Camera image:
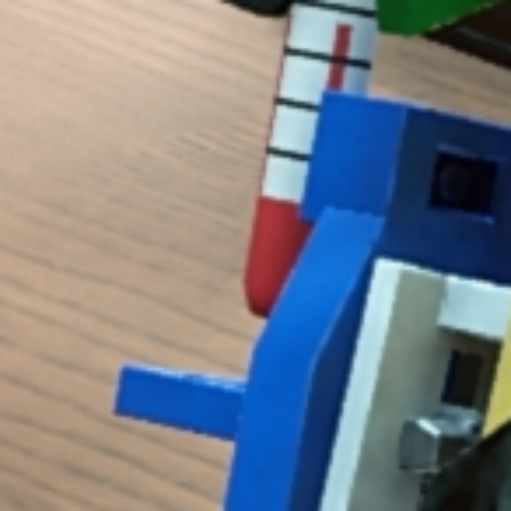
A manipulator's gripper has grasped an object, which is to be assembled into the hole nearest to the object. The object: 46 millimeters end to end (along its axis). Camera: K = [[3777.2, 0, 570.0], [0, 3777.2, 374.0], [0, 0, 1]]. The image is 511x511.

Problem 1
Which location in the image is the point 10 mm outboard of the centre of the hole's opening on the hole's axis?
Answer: [249, 284]
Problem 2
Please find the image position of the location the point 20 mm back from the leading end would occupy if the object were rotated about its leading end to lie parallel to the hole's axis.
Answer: [321, 122]
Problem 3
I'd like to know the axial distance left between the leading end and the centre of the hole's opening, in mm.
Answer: 7.2
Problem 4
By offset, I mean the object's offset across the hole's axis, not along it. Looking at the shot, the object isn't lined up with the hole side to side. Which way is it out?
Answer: Right
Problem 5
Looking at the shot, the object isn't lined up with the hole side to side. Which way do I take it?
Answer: Left
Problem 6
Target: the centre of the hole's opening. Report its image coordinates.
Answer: [229, 384]
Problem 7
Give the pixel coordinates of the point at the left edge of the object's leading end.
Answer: [243, 313]
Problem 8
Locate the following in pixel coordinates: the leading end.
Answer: [281, 319]
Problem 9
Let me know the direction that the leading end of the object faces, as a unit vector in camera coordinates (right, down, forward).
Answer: [-0.18, 0.98, 0.07]
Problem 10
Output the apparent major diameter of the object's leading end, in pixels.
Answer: 78
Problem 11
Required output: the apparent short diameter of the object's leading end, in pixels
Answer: 5
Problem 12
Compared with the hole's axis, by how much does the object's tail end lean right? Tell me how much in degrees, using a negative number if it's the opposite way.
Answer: -1
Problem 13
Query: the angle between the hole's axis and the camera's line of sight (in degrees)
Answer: 88
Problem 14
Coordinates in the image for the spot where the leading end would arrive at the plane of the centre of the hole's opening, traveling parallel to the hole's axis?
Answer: [267, 390]
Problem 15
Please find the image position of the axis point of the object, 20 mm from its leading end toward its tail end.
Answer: [316, 121]
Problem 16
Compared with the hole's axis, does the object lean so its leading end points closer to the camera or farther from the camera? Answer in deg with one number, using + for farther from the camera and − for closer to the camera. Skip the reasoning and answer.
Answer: 3
